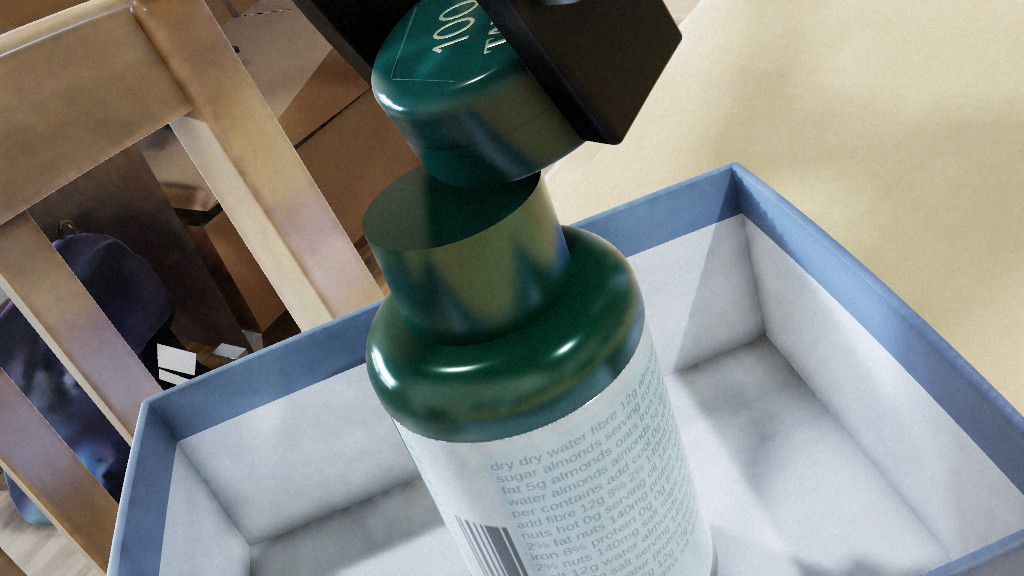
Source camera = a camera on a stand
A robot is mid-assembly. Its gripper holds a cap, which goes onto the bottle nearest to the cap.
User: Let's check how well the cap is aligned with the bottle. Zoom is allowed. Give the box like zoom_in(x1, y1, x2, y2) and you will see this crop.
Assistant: zoom_in(290, 0, 810, 520)
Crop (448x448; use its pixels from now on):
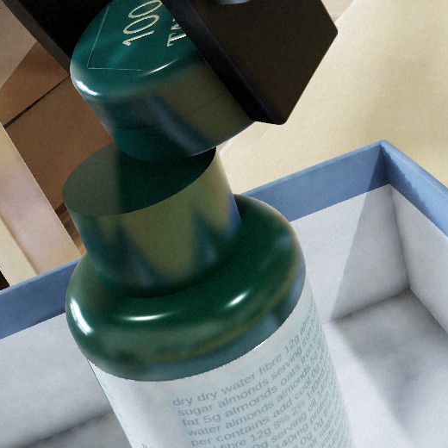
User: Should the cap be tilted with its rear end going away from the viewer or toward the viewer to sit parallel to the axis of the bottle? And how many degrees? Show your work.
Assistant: If it were straight, the cap would be seen about 67° from end-on
It's seen about 59° from end-on
Its rear end leans 67 - 59 = 8° toward the viewer, so its lower end points away from the viewer
Answer: away, 8 degrees
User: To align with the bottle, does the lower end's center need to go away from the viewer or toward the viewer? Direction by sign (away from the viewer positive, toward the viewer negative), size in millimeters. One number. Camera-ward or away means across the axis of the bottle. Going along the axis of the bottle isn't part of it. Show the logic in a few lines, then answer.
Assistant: Lower end at (202, 89), bottle at (138, 167)
Gap along the axis ≈ 6.9 mm
Pushed straight on, it lands at (213, 120)
Its miss has a component of 18.7 px away from the viewer
Scale that way ≈ 2.28 px/mm
Offset = 18.7 / 2.28 = 8.2 mm
Answer: -8.2
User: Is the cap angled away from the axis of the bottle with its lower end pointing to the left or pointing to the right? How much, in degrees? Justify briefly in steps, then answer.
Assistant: Lower end at (202, 89)
10 mm back along its center line: (179, 49)
If it were straight, that would be at (187, 42)
The difference has a component of 9.9 px to the left
At about 5.37 px/mm, that's 9.9 / 5.37 = 1.8 mm
Its rear end leans asin(1.8 / 10) = 10° that way, so its lower end points to the right
Answer: right, 10 degrees
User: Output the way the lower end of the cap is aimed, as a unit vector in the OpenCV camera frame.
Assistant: [0.44, 0.63, 0.64]
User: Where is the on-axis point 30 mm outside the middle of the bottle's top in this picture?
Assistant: (79, 21)
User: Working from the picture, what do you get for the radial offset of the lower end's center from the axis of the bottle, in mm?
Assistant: 18.7 mm
